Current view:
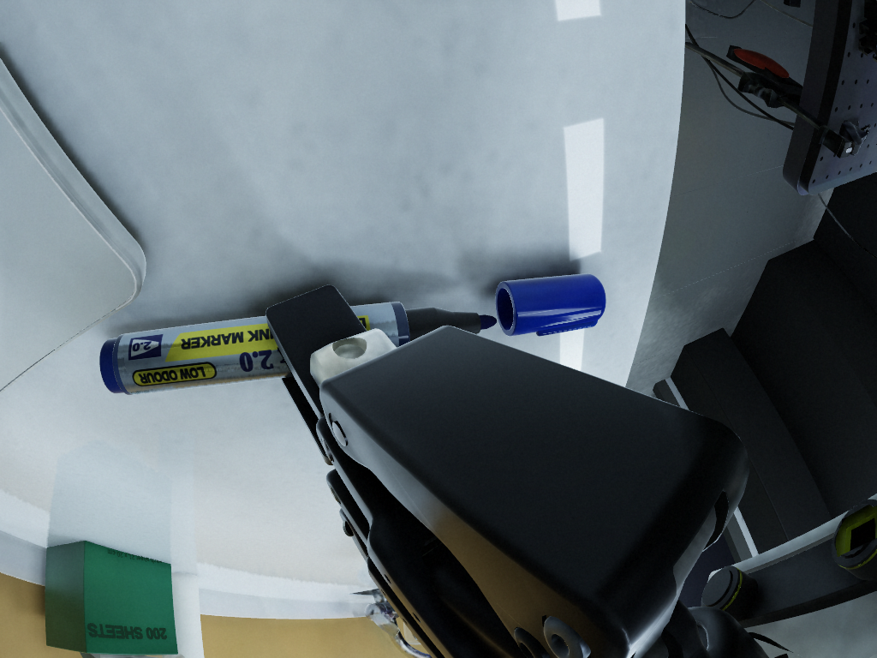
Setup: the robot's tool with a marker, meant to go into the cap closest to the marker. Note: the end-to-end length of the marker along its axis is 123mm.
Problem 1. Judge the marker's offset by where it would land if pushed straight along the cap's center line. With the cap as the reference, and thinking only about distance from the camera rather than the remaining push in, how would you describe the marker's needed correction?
Closer to the camera
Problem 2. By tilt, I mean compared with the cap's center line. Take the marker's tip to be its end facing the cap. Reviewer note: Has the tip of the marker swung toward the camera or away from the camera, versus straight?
The tip has swung 5° away from the camera.
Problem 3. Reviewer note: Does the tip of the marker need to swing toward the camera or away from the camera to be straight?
The tip needs to swing 5° toward the camera.
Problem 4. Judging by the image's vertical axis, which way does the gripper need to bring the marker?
Up
